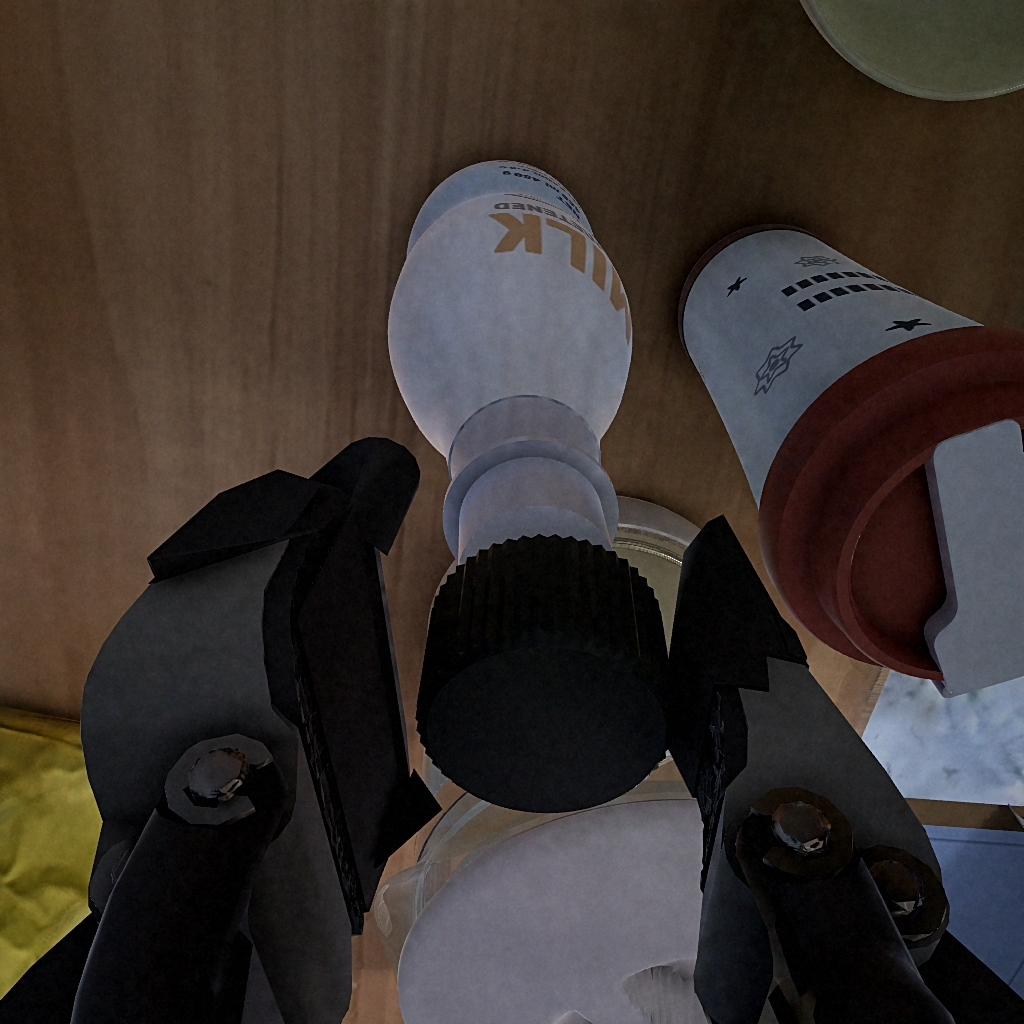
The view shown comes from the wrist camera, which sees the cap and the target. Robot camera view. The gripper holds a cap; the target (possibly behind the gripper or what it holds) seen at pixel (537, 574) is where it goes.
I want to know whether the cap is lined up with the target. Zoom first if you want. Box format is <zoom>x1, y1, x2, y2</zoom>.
<zoom>360, 310, 900, 850</zoom>
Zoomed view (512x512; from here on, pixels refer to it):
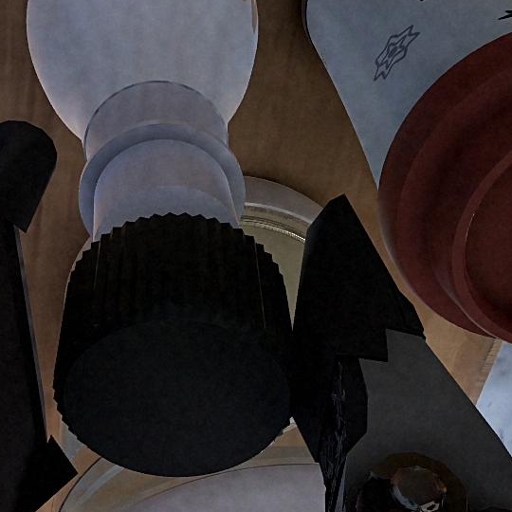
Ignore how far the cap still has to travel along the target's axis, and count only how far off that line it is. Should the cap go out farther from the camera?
Yes
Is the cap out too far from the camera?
No
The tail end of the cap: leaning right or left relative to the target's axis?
left
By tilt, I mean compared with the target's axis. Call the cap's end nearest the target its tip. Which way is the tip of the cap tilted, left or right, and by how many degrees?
Right, 4 degrees
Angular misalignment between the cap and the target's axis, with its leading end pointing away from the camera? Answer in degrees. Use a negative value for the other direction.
-4
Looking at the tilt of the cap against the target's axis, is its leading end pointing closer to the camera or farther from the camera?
closer
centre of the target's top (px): (167, 251)
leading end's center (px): (176, 300)
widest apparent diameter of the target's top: 150 px
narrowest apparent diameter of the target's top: 125 px
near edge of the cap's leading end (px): (165, 212)
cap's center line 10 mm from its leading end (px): (176, 350)
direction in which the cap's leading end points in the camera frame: [0.03, -0.56, 0.83]
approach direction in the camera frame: [-0.04, -0.49, 0.87]
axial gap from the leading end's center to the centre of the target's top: 25.2 mm
